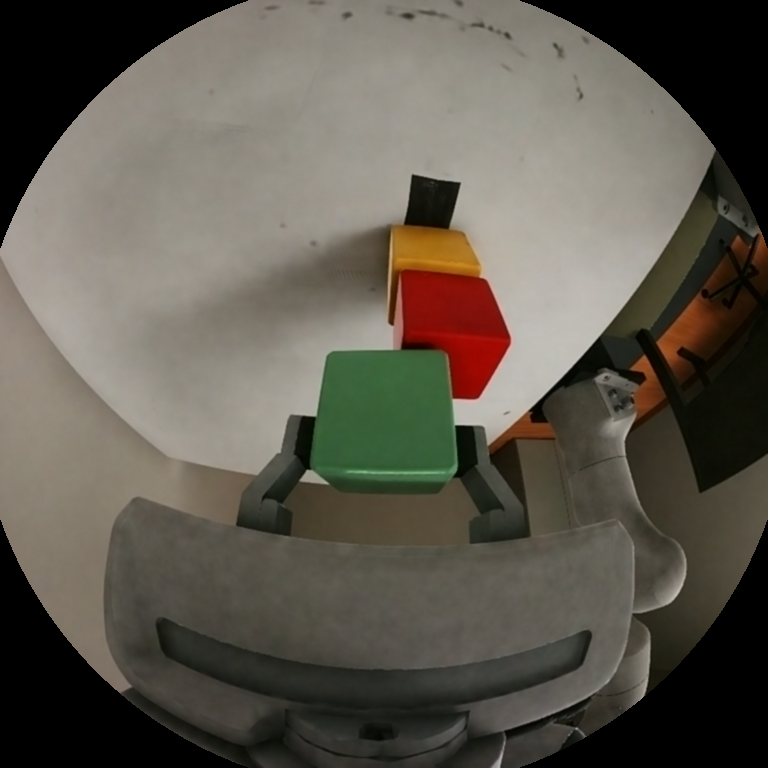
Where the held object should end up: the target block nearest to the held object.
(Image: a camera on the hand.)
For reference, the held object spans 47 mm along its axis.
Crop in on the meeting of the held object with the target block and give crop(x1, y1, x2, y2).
crop(150, 240, 590, 680)
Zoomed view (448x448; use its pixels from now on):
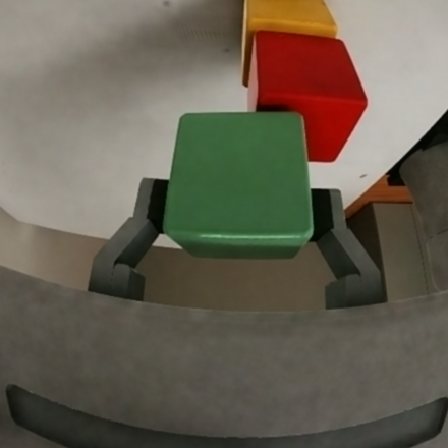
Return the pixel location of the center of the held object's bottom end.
[243, 143]
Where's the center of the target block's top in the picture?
[303, 134]
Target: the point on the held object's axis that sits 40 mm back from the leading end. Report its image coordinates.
[240, 231]
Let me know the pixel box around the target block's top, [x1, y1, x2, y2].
[247, 93, 371, 164]
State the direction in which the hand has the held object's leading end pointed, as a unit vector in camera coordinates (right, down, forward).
[0.03, -0.86, 0.51]
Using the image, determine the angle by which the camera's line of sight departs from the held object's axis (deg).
58 degrees
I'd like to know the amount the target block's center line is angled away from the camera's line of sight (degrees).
54 degrees
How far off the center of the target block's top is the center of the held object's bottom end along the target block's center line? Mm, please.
2 mm
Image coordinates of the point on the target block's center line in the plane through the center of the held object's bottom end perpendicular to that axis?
[304, 139]
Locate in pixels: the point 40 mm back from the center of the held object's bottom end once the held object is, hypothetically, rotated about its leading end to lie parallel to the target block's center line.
[242, 229]
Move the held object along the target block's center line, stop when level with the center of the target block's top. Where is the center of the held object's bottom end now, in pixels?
[243, 138]
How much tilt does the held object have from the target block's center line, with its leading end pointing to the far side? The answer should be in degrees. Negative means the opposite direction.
-4
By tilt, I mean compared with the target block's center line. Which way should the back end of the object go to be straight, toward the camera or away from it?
Toward the camera, by 4°.
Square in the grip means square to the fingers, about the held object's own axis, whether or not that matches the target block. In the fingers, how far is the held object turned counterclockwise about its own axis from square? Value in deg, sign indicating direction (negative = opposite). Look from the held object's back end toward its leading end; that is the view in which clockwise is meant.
7
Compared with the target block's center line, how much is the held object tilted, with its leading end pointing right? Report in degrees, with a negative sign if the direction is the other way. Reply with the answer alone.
2
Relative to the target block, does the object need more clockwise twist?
Yes.
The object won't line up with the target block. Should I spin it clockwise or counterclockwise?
Spin it 6° clockwise.
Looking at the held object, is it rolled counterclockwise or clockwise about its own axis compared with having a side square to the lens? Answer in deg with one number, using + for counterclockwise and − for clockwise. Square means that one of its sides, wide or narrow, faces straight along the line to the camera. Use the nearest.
3
